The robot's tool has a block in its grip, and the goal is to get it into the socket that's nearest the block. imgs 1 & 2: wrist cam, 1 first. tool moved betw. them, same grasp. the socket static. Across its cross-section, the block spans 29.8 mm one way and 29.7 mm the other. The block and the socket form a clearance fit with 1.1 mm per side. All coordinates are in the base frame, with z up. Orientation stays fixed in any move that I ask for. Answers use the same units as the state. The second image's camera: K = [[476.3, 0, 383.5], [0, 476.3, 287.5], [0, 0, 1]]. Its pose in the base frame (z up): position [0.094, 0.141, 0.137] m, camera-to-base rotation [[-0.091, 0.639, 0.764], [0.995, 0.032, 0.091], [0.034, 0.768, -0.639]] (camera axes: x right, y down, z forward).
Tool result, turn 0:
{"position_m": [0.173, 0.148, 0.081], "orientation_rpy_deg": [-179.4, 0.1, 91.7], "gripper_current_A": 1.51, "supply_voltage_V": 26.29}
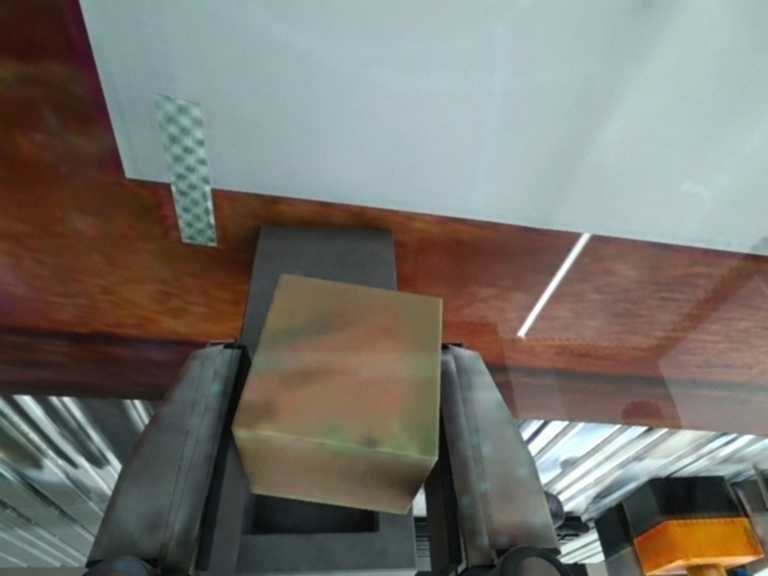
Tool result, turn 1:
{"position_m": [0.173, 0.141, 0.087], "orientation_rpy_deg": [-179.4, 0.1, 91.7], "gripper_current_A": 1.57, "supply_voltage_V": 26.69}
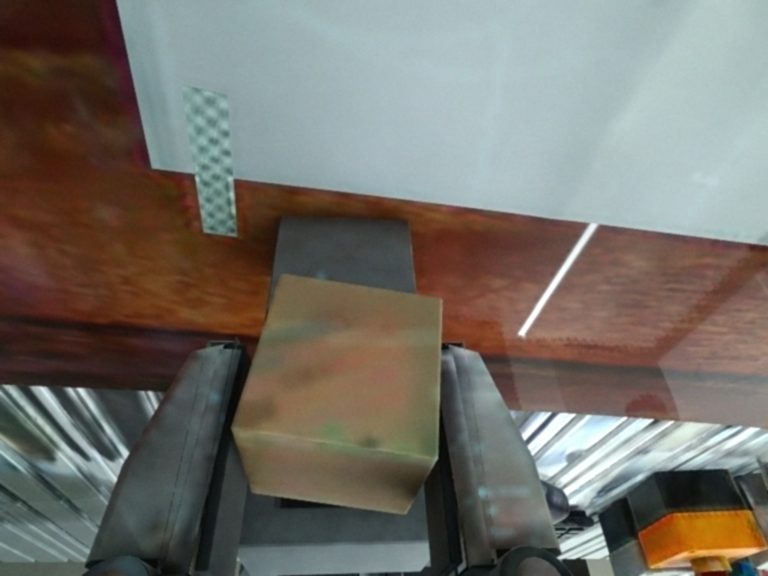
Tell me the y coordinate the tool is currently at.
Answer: 0.141
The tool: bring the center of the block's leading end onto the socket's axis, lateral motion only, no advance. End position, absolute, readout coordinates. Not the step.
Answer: [0.173, 0.142, 0.079]
